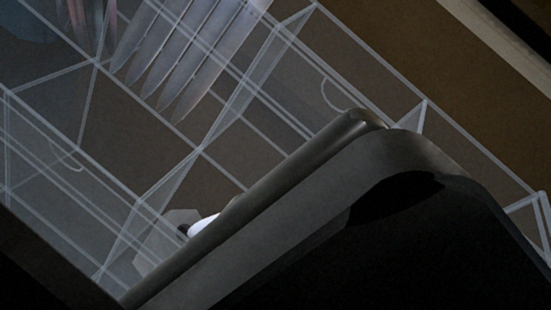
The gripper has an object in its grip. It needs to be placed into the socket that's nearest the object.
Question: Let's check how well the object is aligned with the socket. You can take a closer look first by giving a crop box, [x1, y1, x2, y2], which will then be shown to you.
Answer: [130, 180, 230, 280]
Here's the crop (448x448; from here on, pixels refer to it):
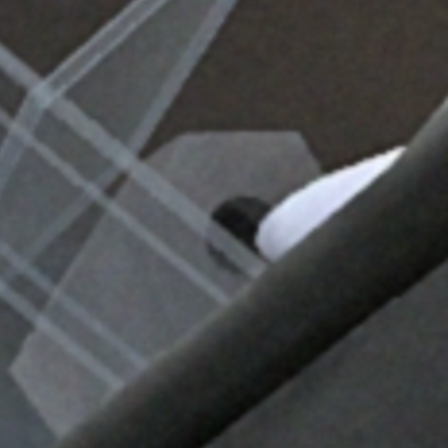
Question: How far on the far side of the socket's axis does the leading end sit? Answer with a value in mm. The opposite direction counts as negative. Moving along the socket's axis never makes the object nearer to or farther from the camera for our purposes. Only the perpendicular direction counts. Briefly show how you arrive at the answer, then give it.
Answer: Leading end at [266, 241], socket at [243, 234]
Gap along the axis ≈ 1.2 mm
Pushed straight in, it lands at [263, 242]
Its miss has a component of 15.9 px away from the camera
Scale that way ≈ 7.69 px/mm
Offset = 15.9 / 7.69 = 2.1 mm
Final answer: 2.1
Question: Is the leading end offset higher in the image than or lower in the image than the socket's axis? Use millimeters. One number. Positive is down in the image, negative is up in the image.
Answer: 1.9
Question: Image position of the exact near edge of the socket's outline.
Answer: [206, 250]
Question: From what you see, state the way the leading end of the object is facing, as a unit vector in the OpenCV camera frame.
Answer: [-0.50, 0.28, 0.82]
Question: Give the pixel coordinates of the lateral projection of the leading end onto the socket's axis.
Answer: [246, 233]
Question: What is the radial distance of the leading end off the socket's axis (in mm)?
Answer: 2.8
